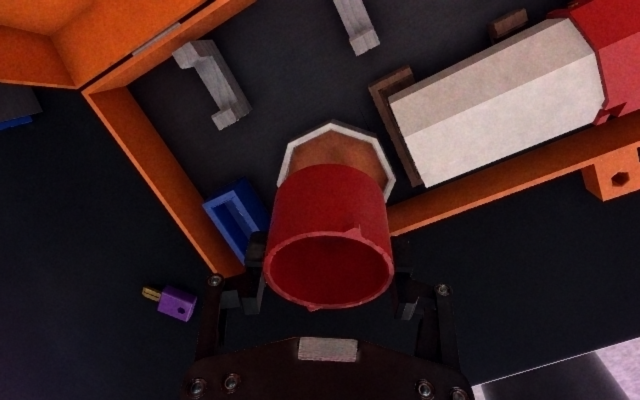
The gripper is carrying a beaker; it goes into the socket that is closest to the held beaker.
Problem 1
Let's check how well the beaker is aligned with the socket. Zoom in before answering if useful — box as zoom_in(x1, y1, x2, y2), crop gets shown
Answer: zoom_in(230, 70, 510, 350)
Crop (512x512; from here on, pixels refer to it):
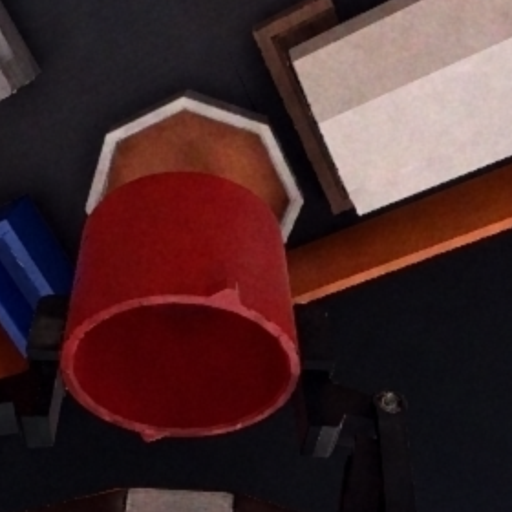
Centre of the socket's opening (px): [191, 206]
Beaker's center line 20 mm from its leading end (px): [180, 303]
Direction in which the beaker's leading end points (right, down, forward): [0.03, -0.69, 0.72]
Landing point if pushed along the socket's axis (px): [191, 205]
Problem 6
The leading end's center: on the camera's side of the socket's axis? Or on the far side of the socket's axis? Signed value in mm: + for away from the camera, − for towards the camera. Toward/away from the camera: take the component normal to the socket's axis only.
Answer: -0.5
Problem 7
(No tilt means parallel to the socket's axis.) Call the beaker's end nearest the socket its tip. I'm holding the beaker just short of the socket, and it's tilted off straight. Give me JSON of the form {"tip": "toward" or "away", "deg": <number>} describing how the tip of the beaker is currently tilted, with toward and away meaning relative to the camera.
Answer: {"tip": "toward", "deg": 17}
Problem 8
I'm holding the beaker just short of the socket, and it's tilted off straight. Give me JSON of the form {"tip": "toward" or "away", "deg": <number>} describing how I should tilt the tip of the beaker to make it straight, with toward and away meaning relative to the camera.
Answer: {"tip": "away", "deg": 17}
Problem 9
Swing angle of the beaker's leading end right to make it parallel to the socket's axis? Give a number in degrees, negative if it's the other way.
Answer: 8
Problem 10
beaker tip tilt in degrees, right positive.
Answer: -8
